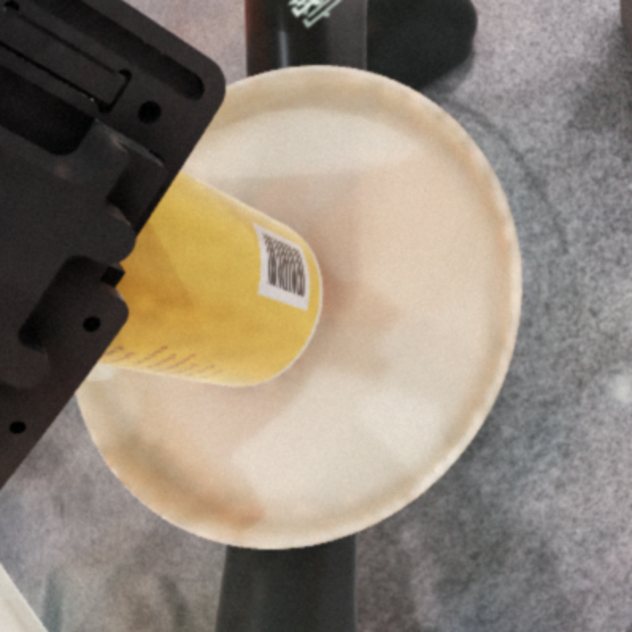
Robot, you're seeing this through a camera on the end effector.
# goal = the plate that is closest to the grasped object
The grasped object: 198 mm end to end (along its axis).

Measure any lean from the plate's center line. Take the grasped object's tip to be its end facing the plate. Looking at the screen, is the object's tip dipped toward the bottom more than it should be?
Yes

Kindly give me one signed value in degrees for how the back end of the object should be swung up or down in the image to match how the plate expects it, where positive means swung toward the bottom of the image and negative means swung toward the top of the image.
+1.6°

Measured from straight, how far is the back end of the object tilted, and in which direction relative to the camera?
4.9°, away from the camera

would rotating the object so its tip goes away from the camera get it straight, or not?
yes

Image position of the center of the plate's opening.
(255, 297)

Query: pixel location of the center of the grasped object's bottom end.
(247, 302)

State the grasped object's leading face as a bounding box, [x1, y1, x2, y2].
[182, 221, 322, 385]

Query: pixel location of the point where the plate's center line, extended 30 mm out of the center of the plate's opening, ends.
(215, 285)

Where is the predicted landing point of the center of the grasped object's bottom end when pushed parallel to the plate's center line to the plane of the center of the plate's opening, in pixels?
(253, 304)

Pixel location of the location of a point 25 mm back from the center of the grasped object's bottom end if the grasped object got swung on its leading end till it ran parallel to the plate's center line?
(213, 293)
